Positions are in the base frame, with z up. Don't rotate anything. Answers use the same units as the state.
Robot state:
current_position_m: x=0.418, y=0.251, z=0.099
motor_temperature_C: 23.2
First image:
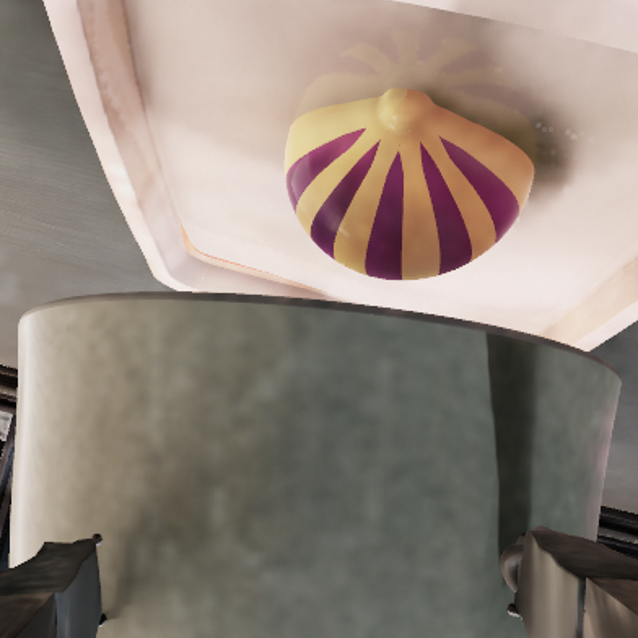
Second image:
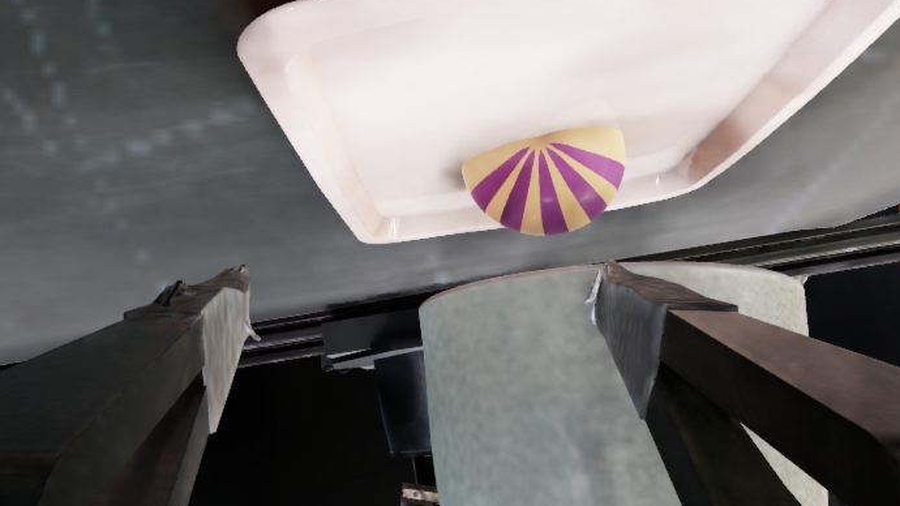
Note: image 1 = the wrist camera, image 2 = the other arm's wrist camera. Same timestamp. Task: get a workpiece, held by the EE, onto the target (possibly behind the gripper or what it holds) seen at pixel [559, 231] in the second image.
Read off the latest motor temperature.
23.2 C
